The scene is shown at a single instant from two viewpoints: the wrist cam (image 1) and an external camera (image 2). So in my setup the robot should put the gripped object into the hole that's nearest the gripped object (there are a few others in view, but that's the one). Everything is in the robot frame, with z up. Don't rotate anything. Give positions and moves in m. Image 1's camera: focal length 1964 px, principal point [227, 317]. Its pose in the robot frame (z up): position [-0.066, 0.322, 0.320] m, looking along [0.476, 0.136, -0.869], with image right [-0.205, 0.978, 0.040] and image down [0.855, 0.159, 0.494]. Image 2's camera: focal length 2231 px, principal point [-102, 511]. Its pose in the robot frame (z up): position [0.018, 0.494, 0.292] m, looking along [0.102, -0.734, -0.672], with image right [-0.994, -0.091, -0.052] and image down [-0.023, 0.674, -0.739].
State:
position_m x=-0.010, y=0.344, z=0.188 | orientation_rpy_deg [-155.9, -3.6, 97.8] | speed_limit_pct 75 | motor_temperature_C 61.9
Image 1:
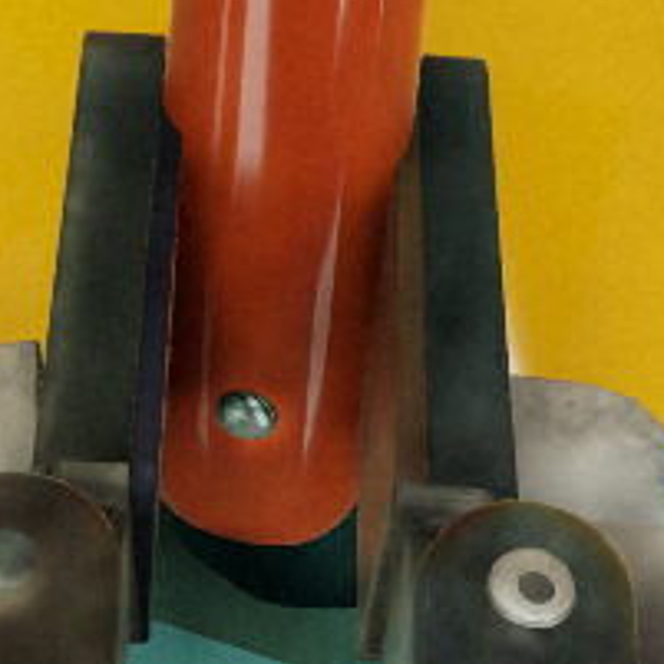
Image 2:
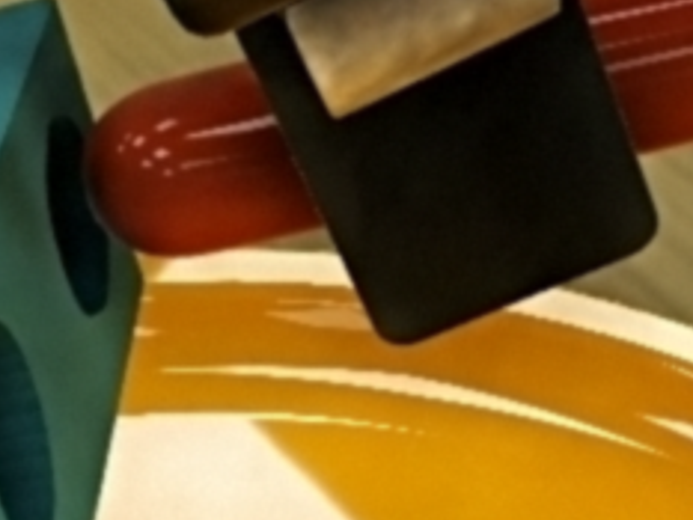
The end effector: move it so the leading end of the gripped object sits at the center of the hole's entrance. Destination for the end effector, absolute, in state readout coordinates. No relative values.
x=-0.010, y=0.347, z=0.188
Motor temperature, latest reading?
61.9 C
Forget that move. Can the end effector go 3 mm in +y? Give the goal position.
x=-0.010, y=0.347, z=0.188
